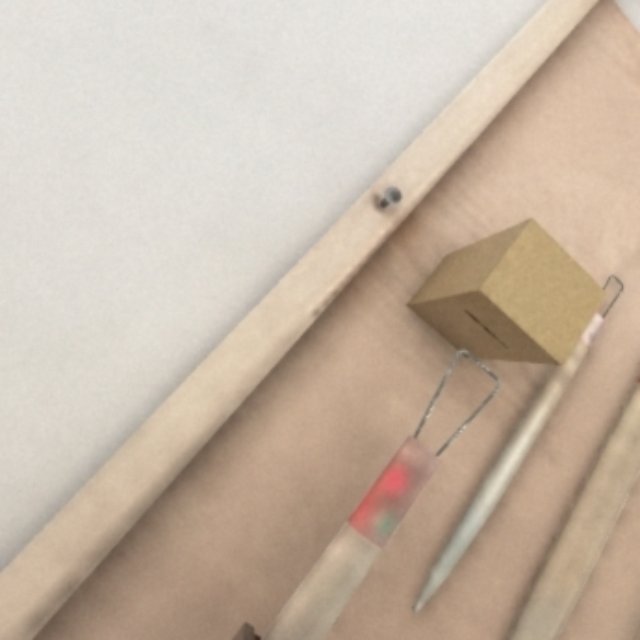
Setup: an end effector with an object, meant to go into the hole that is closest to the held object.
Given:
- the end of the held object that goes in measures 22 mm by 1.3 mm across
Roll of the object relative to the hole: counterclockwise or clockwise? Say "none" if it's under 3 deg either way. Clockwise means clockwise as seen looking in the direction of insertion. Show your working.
Across its leading end, its midline runs from (462, 346) to (502, 381)
Matched to the hole, that would run from (462, 346) to (502, 381)
So it's rolled about 0°
Answer: none
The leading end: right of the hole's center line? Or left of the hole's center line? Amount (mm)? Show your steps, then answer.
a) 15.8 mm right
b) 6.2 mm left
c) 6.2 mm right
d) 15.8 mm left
Leading end at (482, 364), hole at (486, 329)
Gap along the axis ≈ 13.8 mm
Pushed straight in, it lands at (503, 334)
Its miss has a component of 16.4 px right
Scale that way ≈ 2.63 px/mm
Offset = 16.4 / 2.63 = 6.2 mm
Answer: c
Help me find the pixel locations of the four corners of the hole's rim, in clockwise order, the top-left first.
(463, 310), (466, 309), (509, 348), (506, 348)
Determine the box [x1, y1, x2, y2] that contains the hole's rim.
[463, 309, 509, 348]
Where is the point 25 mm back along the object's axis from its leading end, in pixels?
(442, 422)
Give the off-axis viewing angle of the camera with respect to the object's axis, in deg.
77
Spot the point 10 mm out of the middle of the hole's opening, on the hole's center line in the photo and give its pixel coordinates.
(472, 350)
